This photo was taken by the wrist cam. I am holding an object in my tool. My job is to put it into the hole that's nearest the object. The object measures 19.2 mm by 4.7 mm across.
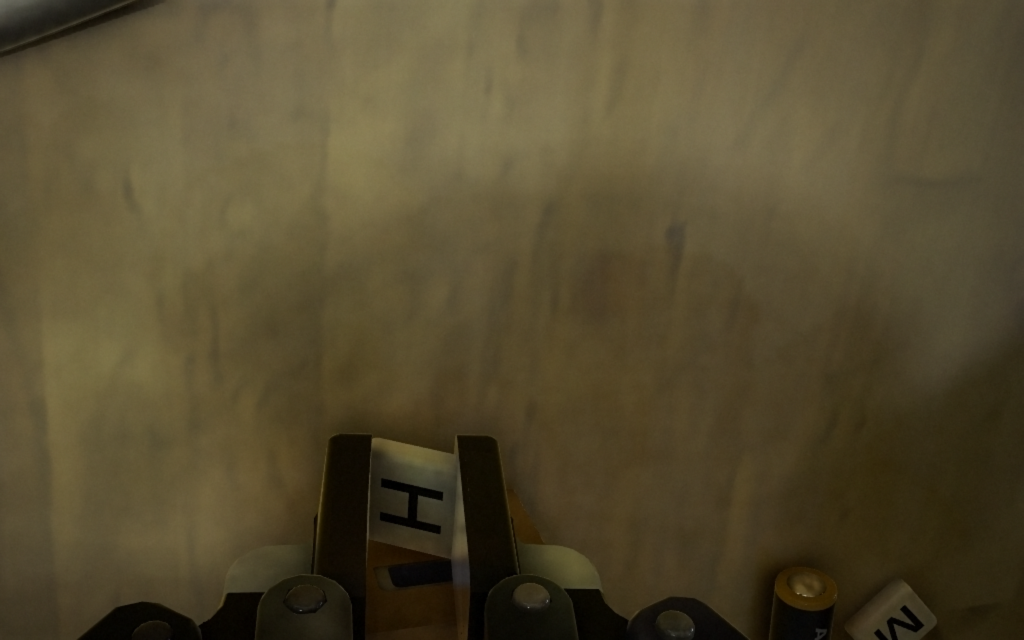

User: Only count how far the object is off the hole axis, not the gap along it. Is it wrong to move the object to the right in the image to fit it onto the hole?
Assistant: No
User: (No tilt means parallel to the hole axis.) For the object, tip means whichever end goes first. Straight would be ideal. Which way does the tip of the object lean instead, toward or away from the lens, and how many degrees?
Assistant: Away from the lens, 3.6°
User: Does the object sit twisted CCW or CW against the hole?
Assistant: It sits twisted 31.9° CW.
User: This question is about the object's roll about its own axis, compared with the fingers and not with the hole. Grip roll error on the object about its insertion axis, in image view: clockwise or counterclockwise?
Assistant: clockwise
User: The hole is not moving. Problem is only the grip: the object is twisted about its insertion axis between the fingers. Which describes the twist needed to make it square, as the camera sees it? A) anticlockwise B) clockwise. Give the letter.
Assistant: A
